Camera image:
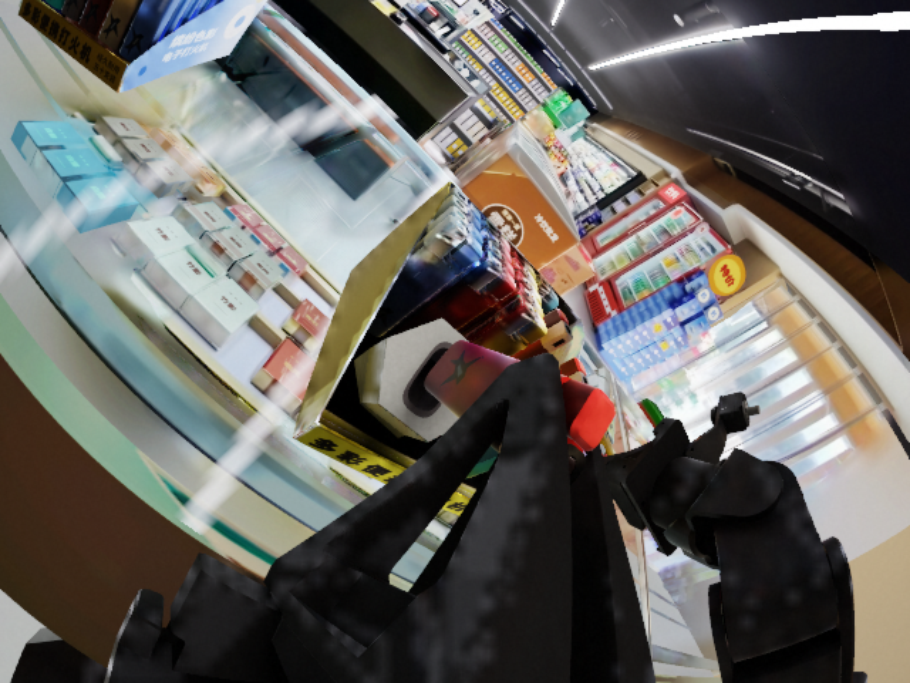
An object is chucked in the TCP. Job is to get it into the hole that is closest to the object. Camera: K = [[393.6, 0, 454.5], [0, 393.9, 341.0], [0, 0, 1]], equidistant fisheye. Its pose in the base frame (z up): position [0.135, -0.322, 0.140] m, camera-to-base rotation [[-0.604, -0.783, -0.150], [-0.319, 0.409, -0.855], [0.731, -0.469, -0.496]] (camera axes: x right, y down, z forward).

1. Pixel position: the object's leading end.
(447, 366)
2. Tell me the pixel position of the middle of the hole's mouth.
(435, 379)
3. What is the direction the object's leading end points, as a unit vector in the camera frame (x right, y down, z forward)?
[-0.35, -0.14, 0.93]
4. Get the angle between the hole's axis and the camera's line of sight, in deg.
20.7 degrees
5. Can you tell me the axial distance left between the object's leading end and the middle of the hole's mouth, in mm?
5.9 mm
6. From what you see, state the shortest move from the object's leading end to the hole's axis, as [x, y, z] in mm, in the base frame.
[-1.5, 4.0, -3.0]
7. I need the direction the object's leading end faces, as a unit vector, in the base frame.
[0.18, -0.74, -0.65]
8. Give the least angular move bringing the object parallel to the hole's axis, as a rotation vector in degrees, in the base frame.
[12, 8, -6]
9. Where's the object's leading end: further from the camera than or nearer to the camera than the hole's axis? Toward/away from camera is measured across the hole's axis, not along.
Further
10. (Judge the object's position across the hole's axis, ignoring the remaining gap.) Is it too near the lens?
No
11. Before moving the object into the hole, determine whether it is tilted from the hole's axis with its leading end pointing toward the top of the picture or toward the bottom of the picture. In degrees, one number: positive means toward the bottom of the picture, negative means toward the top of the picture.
-14.9
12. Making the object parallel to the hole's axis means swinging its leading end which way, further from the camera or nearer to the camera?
Nearer
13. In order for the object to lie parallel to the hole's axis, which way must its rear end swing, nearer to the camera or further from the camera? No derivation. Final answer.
Further
